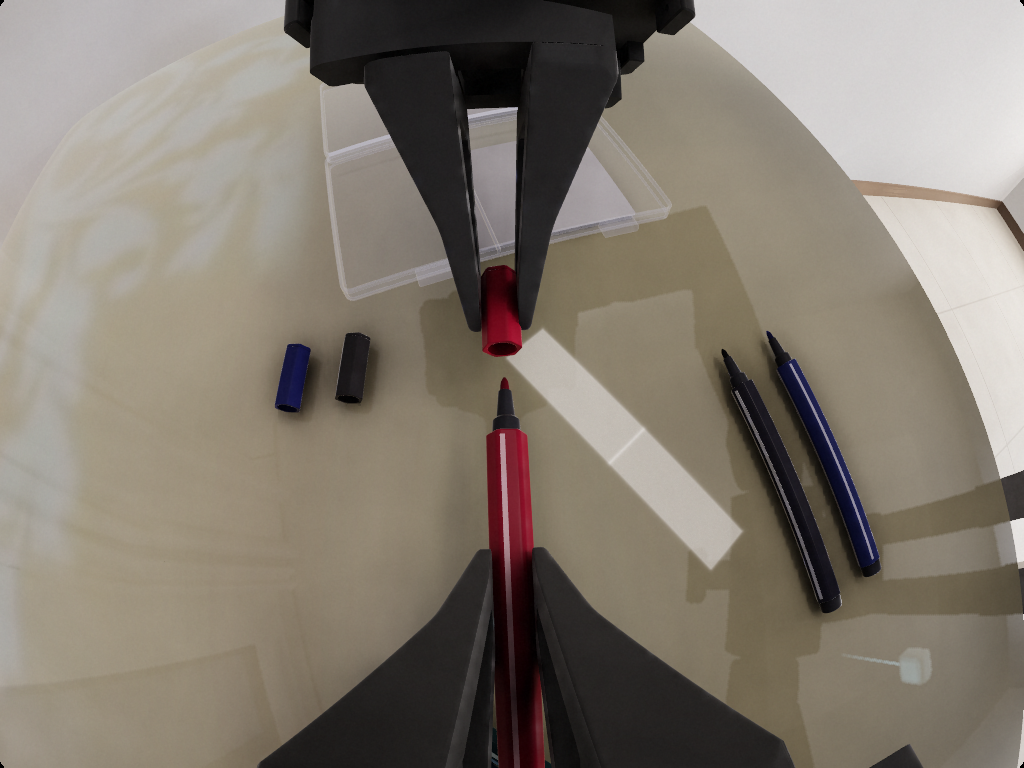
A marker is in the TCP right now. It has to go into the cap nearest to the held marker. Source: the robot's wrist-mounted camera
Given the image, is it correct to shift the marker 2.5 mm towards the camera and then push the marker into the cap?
Not yet. Tilt the marker's rear end 6.4 degrees away from the camera, pivoting on its leading end. Then make that move, and guide it straight in.
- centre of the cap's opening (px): [502, 349]
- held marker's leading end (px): [504, 377]
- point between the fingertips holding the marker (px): [512, 566]
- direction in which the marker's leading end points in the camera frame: [-0.04, -0.89, 0.46]
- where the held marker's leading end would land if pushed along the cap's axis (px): [503, 353]
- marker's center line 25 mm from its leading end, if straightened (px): [508, 464]
